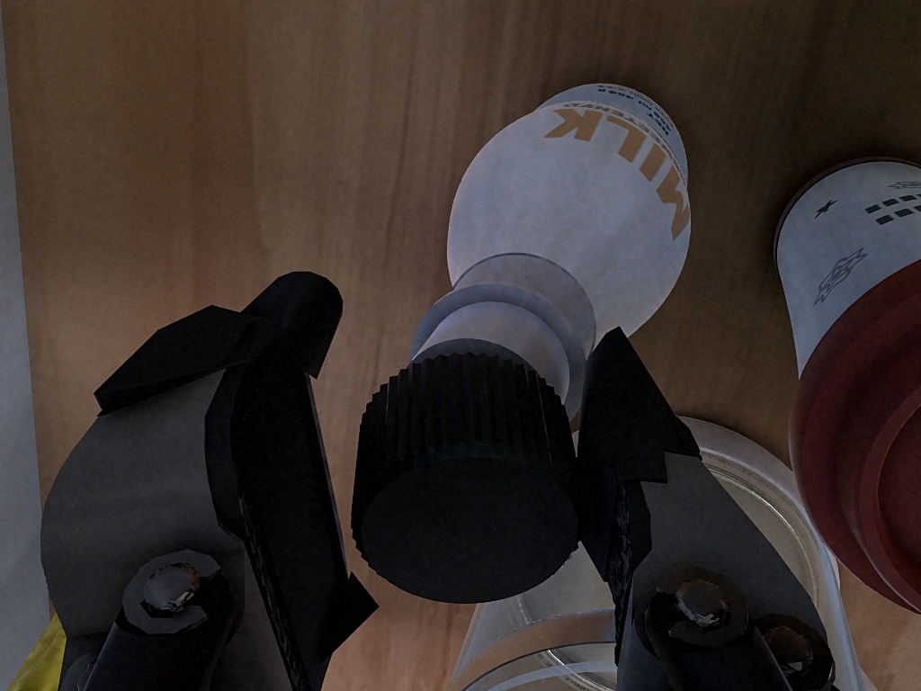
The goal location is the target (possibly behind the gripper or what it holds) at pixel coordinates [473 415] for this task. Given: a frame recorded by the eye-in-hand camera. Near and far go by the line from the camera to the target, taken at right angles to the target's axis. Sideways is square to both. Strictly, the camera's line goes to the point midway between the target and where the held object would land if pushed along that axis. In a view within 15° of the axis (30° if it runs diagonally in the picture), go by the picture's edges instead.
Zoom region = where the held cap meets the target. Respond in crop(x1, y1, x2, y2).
crop(280, 260, 570, 550)
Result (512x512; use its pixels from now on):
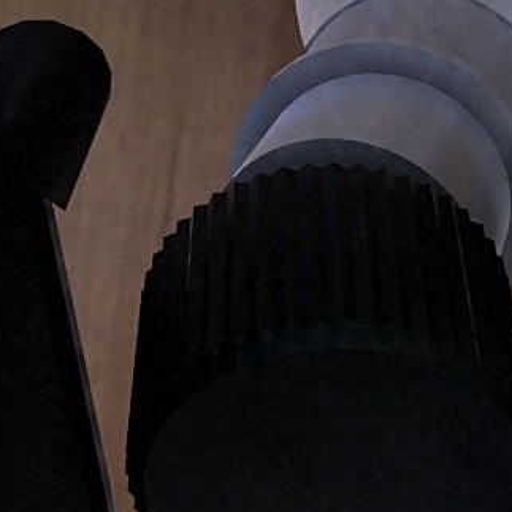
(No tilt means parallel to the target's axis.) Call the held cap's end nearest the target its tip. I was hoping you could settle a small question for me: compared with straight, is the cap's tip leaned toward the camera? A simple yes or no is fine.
Yes
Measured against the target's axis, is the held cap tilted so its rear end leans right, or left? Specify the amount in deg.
Right, 20°
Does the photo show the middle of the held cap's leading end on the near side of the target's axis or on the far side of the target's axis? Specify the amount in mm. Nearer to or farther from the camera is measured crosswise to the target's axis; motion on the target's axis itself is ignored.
0 mm
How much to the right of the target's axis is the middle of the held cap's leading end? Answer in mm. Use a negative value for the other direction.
0
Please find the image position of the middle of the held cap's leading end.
(325, 310)
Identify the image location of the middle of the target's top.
(341, 274)
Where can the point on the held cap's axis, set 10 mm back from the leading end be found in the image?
(330, 395)
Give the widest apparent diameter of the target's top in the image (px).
290 px
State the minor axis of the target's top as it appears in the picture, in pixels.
250 px
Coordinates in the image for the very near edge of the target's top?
(402, 155)
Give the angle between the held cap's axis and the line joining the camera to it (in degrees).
42°
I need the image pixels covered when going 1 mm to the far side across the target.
9.8
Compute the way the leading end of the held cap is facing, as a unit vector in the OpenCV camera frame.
[-0.03, -0.59, 0.81]
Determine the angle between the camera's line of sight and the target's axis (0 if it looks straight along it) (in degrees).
30°
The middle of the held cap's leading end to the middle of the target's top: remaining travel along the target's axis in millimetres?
7 mm
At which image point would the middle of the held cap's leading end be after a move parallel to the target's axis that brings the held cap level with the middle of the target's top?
(344, 274)
